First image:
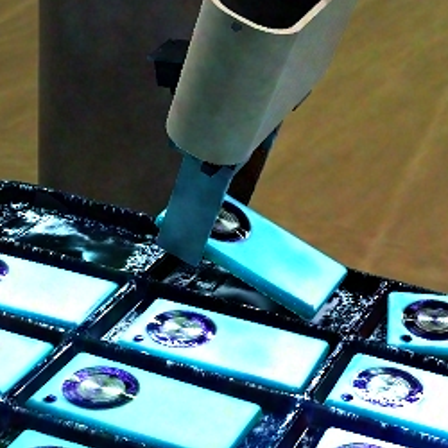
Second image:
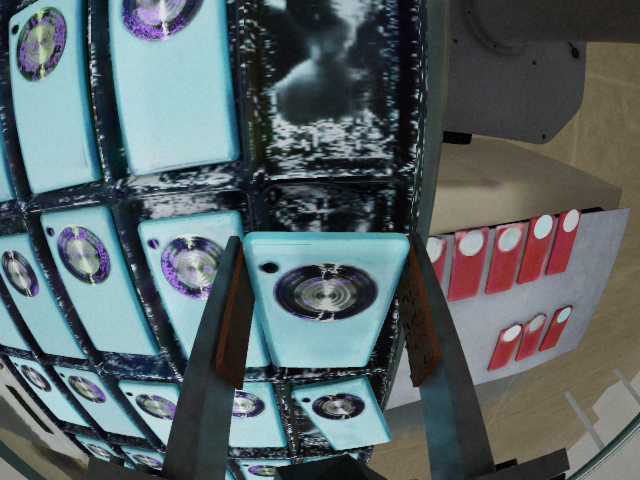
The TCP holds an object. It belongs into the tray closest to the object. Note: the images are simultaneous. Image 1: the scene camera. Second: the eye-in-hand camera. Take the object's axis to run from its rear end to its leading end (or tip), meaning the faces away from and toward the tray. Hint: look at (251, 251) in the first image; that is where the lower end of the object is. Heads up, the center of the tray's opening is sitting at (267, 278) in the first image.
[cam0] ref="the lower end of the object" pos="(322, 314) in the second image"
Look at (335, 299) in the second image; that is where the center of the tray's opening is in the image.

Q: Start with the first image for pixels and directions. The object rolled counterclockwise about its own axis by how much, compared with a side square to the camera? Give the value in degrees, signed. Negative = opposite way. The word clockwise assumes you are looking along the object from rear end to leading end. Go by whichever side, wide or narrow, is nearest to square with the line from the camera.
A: -11.1

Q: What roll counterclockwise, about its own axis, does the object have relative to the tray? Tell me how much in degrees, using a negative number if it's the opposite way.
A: -1.4
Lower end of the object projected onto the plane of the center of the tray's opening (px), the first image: (249, 281)
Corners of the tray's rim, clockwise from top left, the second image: (256, 185), (410, 180), (385, 368), (281, 378)
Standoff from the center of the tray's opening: 20 mm
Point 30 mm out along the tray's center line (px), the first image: (271, 234)
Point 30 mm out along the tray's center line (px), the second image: (343, 339)
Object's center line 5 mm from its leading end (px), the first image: (254, 245)
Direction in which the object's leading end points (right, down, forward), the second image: [-0.01, -0.72, 0.70]
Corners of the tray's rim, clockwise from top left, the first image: (143, 276), (194, 229), (384, 280), (347, 332)

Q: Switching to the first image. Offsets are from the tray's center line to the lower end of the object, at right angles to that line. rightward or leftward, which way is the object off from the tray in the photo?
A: leftward
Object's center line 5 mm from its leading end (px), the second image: (322, 323)
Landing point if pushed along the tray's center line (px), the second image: (319, 288)
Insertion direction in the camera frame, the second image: [-0.08, -0.45, 0.89]

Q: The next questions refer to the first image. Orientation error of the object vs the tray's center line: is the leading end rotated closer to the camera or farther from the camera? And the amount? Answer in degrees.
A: 11.0° farther

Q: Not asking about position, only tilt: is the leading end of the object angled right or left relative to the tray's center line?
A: Left

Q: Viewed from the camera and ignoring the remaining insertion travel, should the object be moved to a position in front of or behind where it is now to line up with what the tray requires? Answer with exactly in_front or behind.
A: behind
